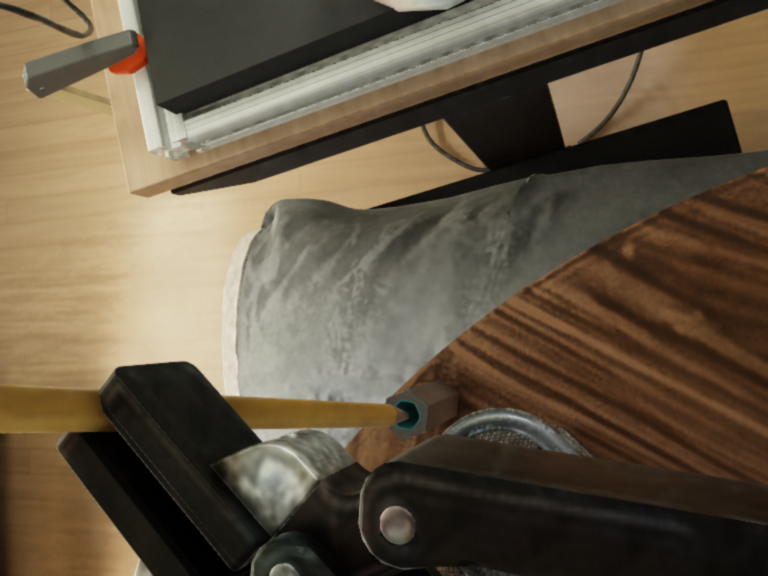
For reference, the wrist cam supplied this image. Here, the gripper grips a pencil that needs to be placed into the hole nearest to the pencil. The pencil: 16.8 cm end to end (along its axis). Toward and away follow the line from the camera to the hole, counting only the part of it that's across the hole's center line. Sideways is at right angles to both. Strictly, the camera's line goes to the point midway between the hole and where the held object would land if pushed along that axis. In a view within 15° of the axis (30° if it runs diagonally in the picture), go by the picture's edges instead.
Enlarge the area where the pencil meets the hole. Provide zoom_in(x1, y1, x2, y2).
zoom_in(360, 350, 460, 450)
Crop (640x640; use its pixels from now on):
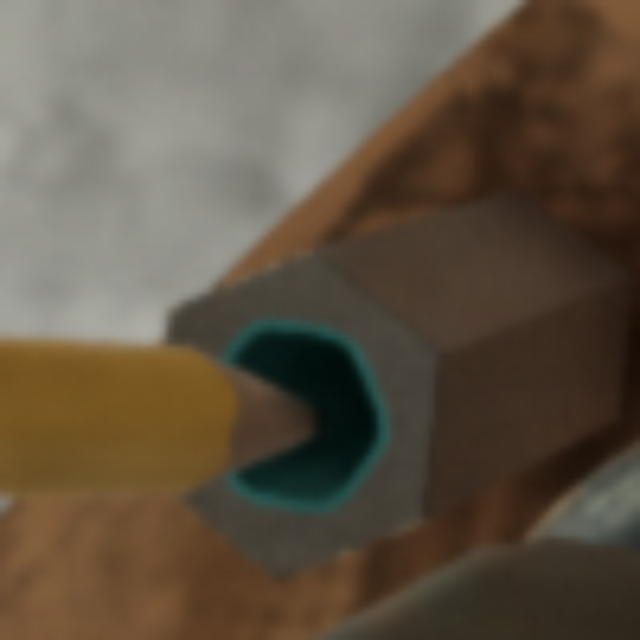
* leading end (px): [321, 421]
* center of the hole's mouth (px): [293, 415]
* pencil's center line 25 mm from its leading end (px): [100, 417]
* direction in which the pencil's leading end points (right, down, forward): [0.45, 0.17, 0.88]
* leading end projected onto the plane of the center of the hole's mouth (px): [339, 413]
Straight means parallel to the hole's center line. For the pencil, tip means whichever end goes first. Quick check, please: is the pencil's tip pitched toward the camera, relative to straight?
Yes
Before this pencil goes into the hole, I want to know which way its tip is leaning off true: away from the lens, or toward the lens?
Toward the lens
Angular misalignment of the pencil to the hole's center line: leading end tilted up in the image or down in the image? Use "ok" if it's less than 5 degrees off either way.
down
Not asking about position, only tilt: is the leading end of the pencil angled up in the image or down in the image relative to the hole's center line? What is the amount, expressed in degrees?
down, 9.4 degrees
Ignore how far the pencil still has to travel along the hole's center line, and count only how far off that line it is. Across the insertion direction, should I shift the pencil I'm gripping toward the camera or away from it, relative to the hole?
I should shift it away from the camera.
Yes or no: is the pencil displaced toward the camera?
Yes
